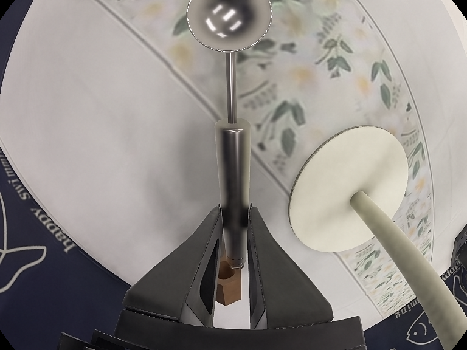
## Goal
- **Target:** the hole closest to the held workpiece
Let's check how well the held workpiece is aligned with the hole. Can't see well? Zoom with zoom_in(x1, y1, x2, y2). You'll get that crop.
zoom_in(190, 190, 300, 300)
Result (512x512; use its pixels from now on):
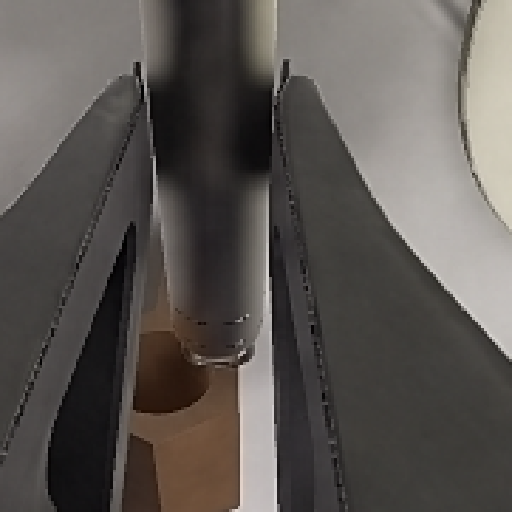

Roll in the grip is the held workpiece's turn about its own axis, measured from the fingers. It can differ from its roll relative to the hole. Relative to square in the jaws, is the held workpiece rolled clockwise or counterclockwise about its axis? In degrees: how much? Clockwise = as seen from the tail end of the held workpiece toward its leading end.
0°

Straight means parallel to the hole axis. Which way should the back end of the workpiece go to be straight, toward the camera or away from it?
Away from the camera, by 11°.

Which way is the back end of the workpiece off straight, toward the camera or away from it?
Toward the camera, by 11°.
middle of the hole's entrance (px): [158, 371]
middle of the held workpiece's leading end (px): [218, 366]
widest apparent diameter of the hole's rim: 109 px
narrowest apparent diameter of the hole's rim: 83 px
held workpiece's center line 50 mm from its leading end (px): [213, 200]
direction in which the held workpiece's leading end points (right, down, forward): [0.03, 0.82, 0.57]
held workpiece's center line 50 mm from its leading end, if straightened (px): [210, 155]
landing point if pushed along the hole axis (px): [218, 367]
